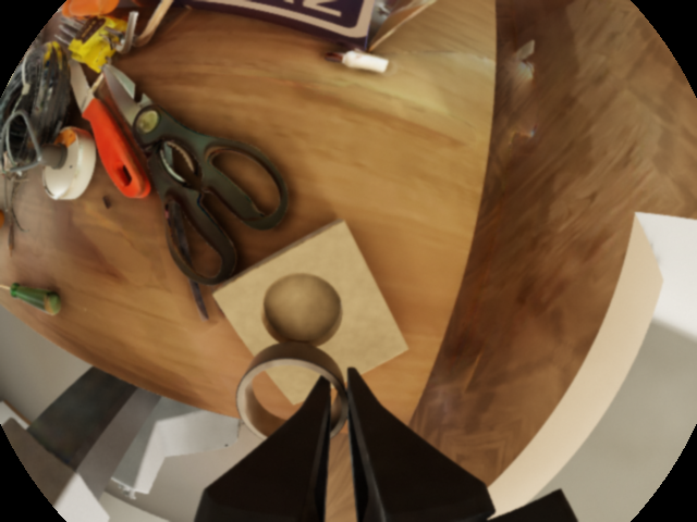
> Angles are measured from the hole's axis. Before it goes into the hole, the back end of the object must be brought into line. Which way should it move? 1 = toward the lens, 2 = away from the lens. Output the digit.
2
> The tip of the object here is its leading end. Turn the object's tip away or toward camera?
toward
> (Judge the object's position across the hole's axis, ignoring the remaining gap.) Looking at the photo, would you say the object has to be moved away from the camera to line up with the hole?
No
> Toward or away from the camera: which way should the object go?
Toward the camera
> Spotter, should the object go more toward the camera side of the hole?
Yes
